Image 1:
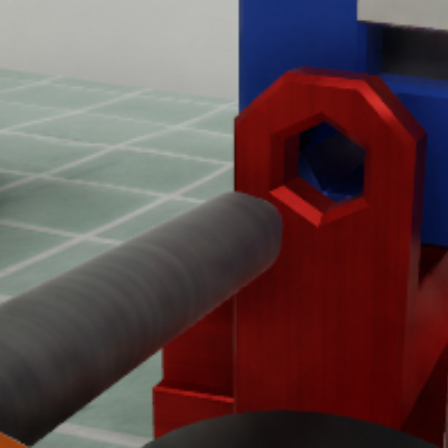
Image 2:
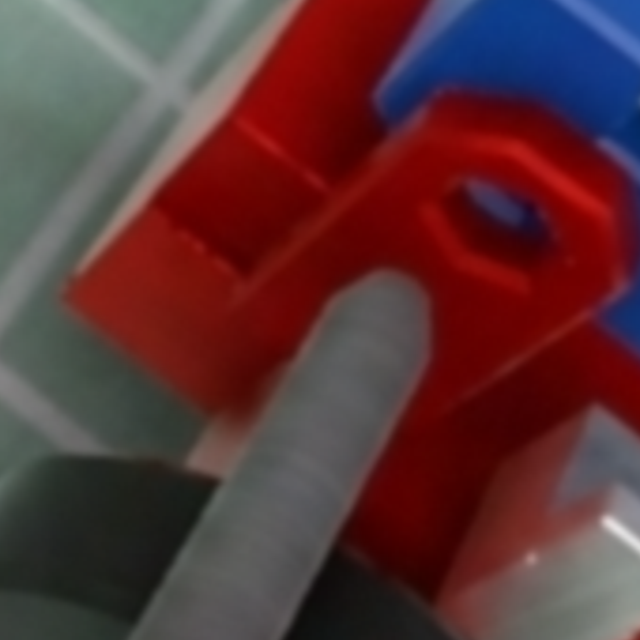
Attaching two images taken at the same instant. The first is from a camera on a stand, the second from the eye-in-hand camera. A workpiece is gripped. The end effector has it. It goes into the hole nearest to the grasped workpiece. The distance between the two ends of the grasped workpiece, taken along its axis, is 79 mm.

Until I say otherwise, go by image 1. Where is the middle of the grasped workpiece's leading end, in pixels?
[260, 221]

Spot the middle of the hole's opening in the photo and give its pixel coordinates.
[319, 170]

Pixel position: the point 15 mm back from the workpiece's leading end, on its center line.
[164, 280]

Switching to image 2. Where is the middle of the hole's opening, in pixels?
[493, 235]

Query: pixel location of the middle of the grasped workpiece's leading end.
[401, 290]

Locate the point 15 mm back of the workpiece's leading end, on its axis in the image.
[311, 451]

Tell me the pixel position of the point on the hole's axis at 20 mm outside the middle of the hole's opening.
[380, 452]

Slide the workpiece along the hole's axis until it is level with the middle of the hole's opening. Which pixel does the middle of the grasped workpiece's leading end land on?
[435, 229]

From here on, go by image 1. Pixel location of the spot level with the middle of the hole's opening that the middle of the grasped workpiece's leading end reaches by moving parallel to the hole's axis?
[289, 202]

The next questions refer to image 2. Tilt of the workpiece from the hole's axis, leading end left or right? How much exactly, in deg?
0 degrees

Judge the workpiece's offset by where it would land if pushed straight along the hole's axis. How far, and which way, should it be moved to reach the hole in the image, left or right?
4 mm right

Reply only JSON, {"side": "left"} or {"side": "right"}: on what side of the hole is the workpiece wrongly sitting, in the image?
{"side": "left"}

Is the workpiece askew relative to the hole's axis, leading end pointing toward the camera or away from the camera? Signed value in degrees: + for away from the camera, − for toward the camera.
+1

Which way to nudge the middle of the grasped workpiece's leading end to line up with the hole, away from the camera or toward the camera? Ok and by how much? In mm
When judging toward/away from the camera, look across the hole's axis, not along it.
3 mm toward

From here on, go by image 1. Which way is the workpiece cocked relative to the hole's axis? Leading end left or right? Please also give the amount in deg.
1 degree right
